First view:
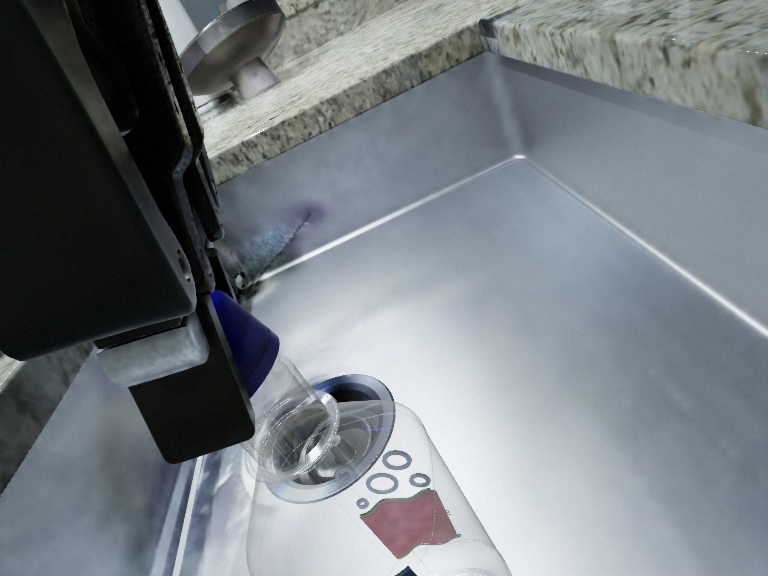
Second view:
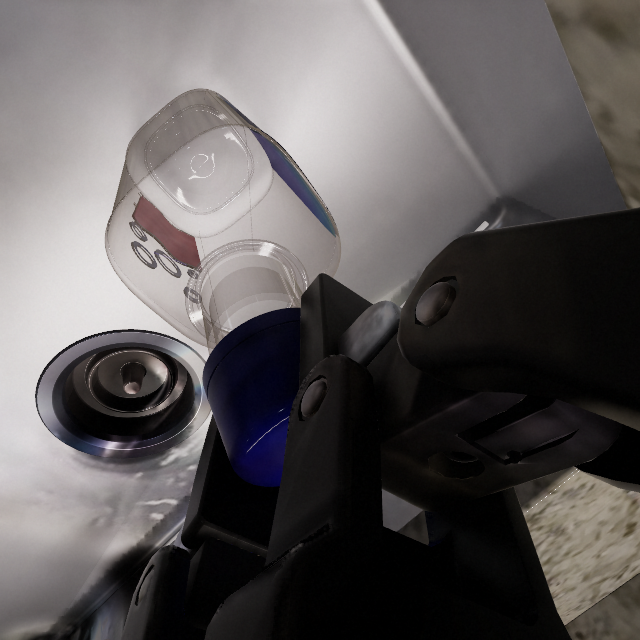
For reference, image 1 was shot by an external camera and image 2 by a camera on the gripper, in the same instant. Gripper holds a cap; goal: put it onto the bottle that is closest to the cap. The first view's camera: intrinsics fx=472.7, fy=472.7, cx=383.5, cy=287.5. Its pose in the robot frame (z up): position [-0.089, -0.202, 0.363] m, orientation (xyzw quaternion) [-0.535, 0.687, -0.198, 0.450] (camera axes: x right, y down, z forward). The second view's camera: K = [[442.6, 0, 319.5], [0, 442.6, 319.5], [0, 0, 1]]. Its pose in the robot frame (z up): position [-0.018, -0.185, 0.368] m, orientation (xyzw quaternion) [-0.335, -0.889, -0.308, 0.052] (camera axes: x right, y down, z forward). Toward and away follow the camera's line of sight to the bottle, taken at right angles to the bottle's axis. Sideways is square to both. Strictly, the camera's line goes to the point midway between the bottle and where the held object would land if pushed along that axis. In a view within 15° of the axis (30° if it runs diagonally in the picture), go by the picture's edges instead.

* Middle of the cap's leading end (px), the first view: [239, 378]
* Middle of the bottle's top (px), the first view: [254, 388]
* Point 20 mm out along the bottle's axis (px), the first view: [211, 338]
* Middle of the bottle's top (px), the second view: [266, 342]
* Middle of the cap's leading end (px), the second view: [273, 361]
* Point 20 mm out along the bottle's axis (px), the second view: [287, 402]
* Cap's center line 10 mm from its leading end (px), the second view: [290, 396]
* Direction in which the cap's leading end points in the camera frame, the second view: [-0.42, -0.65, 0.63]
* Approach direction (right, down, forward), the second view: [-0.30, -0.51, 0.80]
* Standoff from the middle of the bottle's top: 4.4 mm
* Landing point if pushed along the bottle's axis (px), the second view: [269, 350]
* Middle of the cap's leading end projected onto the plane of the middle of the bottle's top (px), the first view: [248, 388]
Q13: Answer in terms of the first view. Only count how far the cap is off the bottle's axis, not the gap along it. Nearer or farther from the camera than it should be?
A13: farther
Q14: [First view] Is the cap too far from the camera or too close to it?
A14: Too far from the camera, by 2.0 mm.
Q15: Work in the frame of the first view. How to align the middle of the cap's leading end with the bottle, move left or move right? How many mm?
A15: 1.2 mm right
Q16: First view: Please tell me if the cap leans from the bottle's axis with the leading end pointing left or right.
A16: Right
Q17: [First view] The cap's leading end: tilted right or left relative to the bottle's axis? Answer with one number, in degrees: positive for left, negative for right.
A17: -11
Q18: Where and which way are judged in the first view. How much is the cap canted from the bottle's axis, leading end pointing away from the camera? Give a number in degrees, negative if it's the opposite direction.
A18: -10
